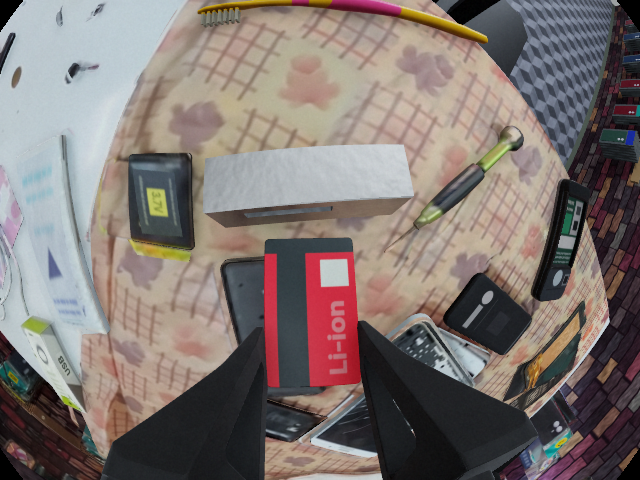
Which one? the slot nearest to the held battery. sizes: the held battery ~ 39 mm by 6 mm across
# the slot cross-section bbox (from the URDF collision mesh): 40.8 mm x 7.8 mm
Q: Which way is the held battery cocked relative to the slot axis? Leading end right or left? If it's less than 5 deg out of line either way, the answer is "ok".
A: ok
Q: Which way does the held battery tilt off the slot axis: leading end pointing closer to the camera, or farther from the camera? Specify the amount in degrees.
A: farther, 10 deg
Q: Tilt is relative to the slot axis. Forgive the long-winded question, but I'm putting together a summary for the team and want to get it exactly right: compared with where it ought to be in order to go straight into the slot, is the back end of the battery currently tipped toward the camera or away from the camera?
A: Toward
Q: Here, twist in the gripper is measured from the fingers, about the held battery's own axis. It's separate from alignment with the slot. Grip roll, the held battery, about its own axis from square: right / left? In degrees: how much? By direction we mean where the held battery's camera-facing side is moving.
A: right, 1 deg
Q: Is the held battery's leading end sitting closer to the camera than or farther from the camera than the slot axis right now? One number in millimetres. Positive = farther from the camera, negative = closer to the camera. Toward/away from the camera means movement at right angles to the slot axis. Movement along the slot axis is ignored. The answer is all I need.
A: 0.1
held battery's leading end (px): (308, 240)
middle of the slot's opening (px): (288, 211)
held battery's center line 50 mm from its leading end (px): (312, 353)
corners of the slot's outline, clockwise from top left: (243, 213), (333, 206), (331, 210), (247, 217)
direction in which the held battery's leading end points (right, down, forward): [-0.04, -0.95, 0.32]
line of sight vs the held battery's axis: 71 deg
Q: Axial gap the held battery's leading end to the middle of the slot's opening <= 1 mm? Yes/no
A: no
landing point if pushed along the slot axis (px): (306, 210)
